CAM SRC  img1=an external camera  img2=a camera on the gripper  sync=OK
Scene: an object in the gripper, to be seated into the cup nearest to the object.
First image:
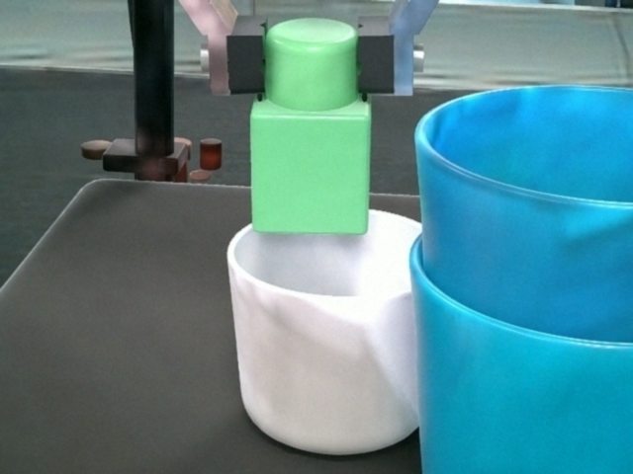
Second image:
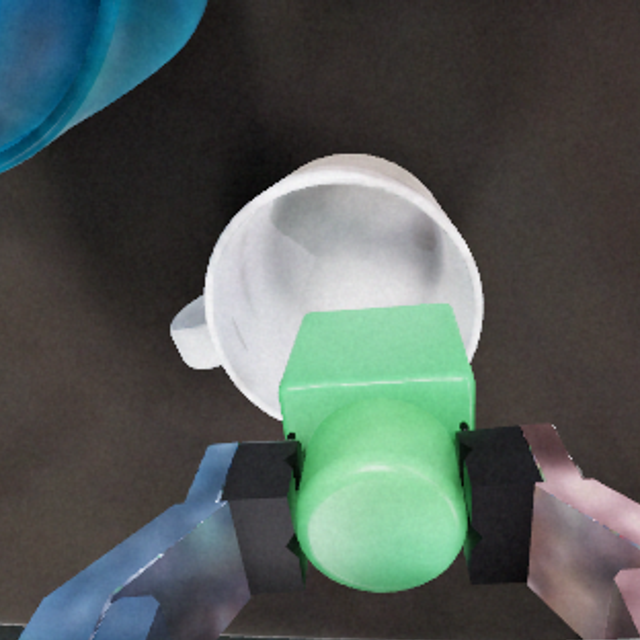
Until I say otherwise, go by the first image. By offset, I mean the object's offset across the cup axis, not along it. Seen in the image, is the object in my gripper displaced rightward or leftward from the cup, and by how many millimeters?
Leftward, 8.5 mm

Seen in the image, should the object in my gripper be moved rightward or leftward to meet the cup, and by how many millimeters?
Rightward, 8.5 mm

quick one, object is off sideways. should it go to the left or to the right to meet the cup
to the right

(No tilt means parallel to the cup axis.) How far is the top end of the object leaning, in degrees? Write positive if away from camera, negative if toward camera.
-4°

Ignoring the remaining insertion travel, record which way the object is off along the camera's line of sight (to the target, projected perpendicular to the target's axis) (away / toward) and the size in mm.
Away, 9.8 mm
